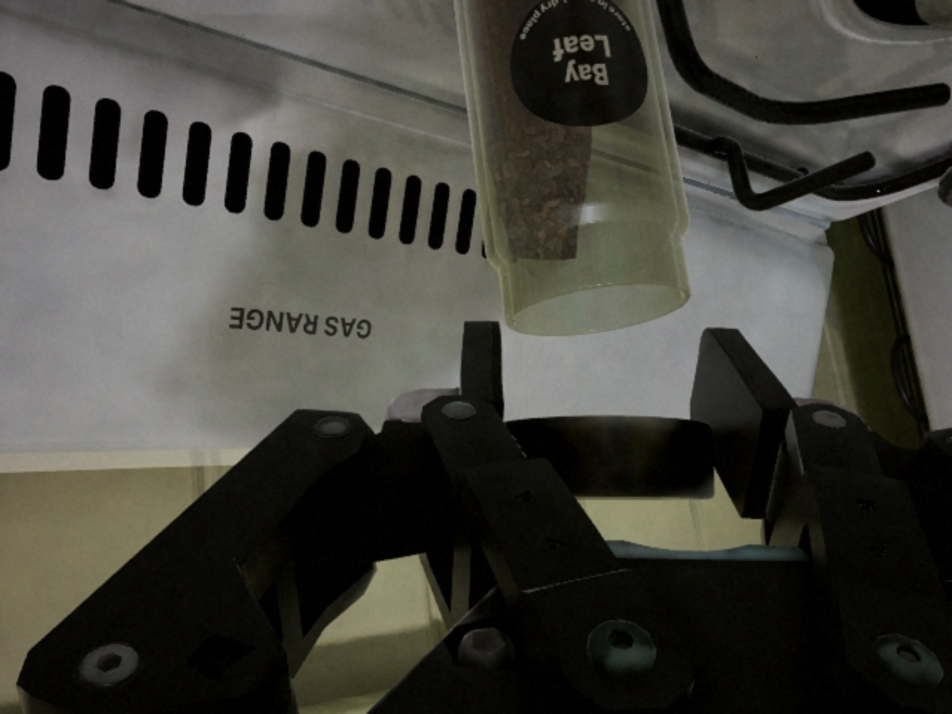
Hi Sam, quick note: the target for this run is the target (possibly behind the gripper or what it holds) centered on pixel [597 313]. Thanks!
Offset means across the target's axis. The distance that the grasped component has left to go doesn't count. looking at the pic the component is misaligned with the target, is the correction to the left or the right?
to the right
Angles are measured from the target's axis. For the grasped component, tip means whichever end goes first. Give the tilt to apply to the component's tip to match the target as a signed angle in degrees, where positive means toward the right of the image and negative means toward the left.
-7°
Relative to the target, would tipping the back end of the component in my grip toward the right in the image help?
Yes
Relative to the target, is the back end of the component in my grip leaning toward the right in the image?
No
